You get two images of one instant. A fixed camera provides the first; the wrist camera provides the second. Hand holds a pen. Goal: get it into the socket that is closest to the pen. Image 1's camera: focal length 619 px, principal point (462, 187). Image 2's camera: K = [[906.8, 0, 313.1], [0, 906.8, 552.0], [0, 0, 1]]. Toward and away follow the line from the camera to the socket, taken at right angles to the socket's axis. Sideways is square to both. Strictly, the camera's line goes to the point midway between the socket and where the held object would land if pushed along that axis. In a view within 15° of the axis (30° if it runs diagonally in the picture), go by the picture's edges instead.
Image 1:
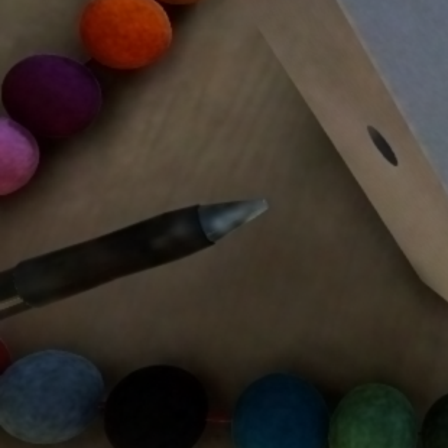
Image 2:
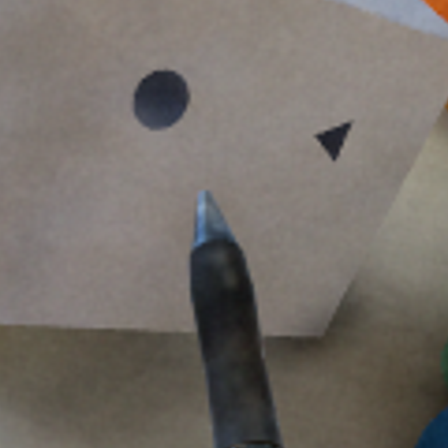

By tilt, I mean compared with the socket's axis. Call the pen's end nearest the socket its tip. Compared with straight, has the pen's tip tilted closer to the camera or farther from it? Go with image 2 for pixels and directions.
Closer to the camera.
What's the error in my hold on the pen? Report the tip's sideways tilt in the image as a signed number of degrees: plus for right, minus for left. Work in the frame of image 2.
21°
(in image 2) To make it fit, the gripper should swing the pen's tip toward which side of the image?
Left
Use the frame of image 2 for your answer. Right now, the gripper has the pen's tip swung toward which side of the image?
Right
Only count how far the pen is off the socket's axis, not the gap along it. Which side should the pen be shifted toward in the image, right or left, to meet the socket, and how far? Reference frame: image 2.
Right, 4.0 mm
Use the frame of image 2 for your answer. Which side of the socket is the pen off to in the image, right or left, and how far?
Left, 4.0 mm
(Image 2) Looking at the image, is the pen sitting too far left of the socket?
Yes
